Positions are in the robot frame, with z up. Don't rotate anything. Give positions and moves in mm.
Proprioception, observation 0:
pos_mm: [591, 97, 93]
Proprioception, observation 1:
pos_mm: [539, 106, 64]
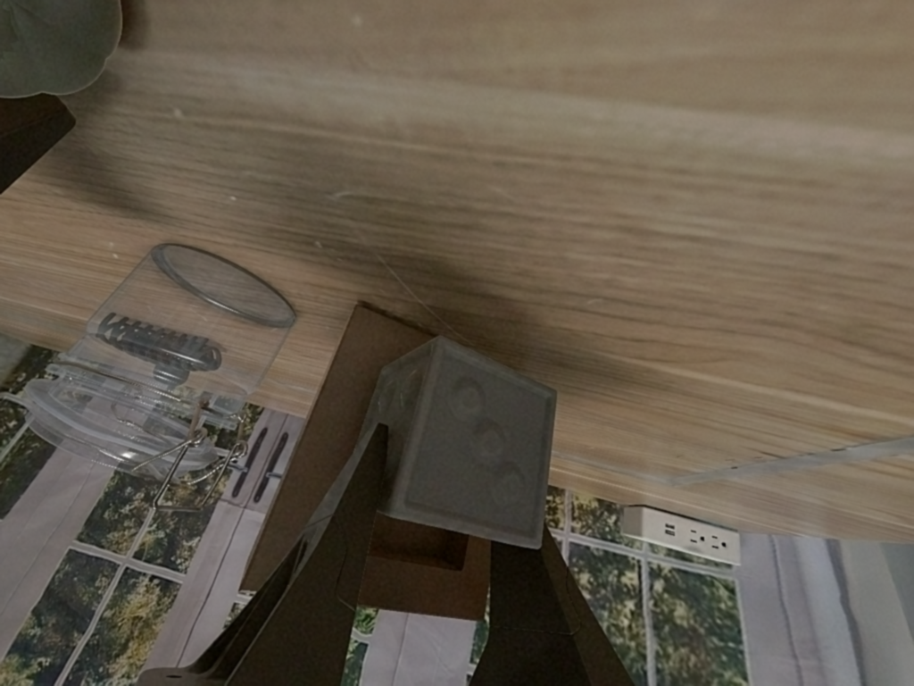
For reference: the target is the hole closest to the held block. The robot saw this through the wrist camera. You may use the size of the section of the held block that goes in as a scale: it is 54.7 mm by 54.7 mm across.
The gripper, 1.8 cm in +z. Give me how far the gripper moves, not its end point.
[0, 0, 18]
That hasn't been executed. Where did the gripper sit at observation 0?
[591, 97, 93]
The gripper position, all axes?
[539, 106, 64]
